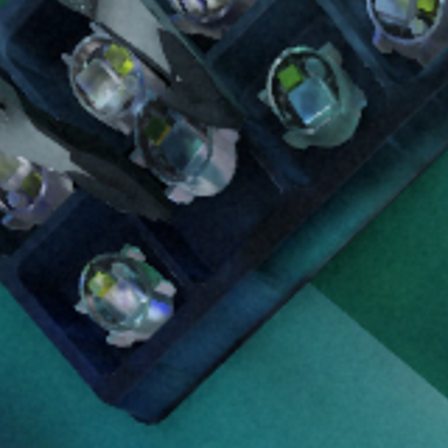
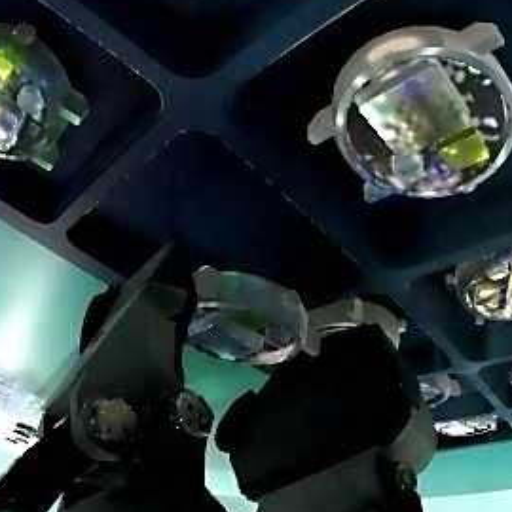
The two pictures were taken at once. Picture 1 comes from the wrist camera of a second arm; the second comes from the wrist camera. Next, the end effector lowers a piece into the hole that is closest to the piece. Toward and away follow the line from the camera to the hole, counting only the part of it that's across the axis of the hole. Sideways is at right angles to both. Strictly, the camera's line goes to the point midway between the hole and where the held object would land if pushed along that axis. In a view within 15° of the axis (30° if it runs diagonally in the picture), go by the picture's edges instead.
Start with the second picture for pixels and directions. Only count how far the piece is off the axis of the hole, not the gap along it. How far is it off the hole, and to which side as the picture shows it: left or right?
11.9 mm to the right
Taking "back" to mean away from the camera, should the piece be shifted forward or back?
forward
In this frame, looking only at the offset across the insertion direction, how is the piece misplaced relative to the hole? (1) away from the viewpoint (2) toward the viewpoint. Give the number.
1
